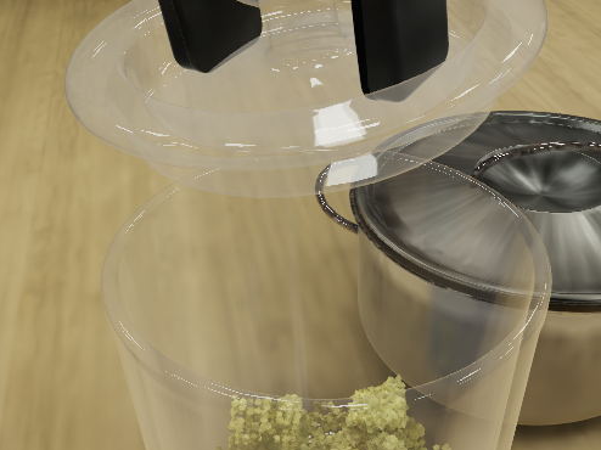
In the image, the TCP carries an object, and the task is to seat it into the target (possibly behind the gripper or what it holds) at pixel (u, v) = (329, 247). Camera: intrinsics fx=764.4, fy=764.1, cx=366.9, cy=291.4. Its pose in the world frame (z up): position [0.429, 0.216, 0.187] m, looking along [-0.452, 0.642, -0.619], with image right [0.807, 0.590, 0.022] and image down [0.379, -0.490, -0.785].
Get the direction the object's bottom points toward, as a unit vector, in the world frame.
[0.08, 0.13, -0.99]
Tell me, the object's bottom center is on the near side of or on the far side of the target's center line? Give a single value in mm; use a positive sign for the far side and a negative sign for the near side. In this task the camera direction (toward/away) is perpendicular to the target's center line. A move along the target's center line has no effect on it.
24.1
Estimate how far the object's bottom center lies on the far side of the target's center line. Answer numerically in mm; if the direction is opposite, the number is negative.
24.1
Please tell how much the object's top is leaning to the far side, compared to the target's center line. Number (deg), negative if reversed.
-3
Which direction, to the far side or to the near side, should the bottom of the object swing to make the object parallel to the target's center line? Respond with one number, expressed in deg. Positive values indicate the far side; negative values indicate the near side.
-3
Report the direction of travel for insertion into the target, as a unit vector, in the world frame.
[0.00, 0.00, -1.00]
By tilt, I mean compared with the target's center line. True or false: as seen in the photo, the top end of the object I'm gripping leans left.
True
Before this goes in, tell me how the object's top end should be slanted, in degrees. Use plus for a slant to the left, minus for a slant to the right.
-8°
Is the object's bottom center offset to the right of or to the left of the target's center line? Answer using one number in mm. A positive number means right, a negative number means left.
-2.2
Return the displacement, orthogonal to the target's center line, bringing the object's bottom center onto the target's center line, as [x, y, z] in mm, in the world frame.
[17.0, -17.3, 0.0]
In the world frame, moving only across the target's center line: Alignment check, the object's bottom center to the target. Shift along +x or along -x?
+x
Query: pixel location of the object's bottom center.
(315, 95)
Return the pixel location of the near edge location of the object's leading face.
(317, 199)
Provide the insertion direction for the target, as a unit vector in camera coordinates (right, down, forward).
[-0.02, 0.78, 0.62]
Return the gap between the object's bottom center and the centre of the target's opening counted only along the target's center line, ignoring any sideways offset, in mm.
20.8
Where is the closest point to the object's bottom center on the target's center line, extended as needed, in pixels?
(328, 152)
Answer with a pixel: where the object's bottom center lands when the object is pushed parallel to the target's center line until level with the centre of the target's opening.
(317, 184)
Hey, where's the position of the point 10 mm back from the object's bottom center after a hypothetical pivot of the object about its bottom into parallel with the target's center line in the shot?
(314, 47)
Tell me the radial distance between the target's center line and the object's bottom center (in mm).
24.3
